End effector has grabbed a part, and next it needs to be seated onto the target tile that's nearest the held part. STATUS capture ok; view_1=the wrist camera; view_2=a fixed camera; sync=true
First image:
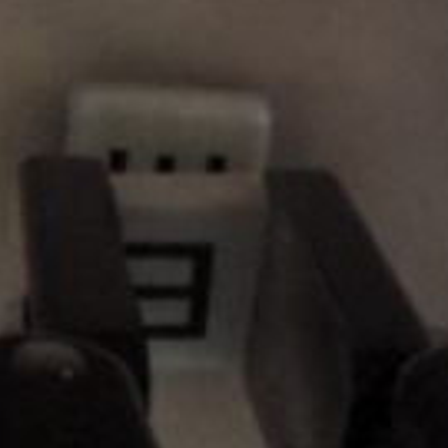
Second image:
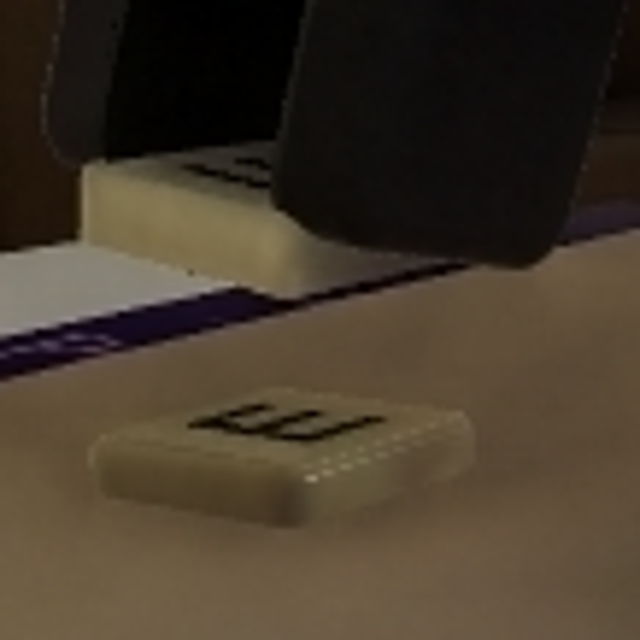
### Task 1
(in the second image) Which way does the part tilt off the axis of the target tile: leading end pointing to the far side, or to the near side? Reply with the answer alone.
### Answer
far side

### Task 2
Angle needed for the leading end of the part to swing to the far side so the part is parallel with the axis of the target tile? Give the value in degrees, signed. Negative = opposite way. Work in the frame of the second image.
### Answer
-6

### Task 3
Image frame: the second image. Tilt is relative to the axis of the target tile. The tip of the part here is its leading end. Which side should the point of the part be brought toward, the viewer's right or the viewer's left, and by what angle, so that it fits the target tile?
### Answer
The viewer's right, 6°

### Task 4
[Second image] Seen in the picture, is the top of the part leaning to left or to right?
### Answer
right
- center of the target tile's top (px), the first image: (163, 188)
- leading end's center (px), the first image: (159, 255)
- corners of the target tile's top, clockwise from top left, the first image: (68, 99), (273, 113), (255, 275), (61, 259)
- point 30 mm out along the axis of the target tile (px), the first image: (154, 392)
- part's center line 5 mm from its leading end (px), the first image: (165, 289)
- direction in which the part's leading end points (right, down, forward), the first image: [0.02, -0.52, 0.86]
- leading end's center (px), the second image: (276, 247)
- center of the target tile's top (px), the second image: (279, 422)
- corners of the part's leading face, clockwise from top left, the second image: (68, 240), (267, 201), (484, 254), (286, 302)
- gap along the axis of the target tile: 11.4 mm
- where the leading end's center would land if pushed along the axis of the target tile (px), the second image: (282, 421)
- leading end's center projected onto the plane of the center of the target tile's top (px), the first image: (162, 185)
